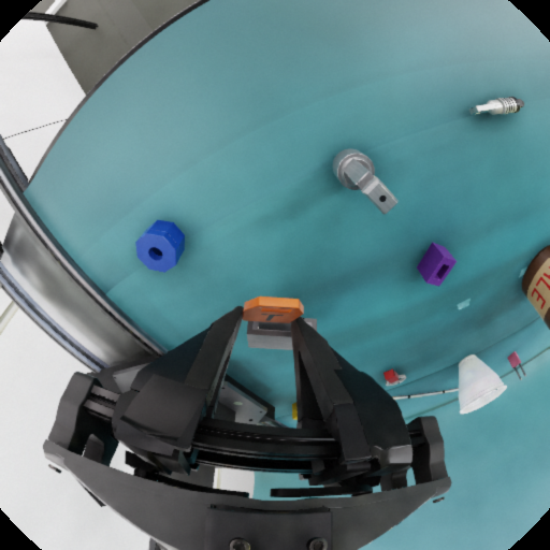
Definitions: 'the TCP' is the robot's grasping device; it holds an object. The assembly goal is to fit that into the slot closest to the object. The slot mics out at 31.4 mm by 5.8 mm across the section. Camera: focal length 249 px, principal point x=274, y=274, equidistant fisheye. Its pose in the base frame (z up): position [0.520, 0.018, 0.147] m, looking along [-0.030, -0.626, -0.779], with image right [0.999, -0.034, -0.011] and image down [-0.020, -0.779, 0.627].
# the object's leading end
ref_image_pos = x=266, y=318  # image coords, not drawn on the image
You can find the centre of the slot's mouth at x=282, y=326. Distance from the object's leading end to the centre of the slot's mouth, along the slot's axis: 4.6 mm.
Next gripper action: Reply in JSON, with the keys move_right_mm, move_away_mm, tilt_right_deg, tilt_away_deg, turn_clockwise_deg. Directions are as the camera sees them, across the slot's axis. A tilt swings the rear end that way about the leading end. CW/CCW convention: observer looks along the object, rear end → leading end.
{"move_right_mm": 11.3, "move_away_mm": -0.7, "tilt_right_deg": -6, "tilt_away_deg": 7, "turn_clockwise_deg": 2}

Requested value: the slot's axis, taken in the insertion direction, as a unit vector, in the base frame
[-0.11, -0.91, -0.40]

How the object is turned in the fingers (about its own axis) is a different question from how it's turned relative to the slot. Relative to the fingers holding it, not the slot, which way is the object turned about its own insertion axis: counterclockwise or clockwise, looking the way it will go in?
Counterclockwise

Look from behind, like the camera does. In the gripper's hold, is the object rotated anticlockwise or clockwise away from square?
It's rotated anticlockwise by 6 degrees.

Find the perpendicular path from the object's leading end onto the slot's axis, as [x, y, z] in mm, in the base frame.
[10.8, -2.5, 2.7]

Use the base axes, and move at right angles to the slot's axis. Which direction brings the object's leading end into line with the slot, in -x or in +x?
+x

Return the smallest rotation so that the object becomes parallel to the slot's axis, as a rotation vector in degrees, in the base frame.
[-8, -1, 5]
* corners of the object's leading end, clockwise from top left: x=242, y=313, x=289, y=316, x=289, y=323, x=242, y=320
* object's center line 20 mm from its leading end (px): x=270, y=313
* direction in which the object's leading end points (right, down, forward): [-0.15, 0.32, 0.93]
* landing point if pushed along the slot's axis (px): x=266, y=320
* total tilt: 9 deg
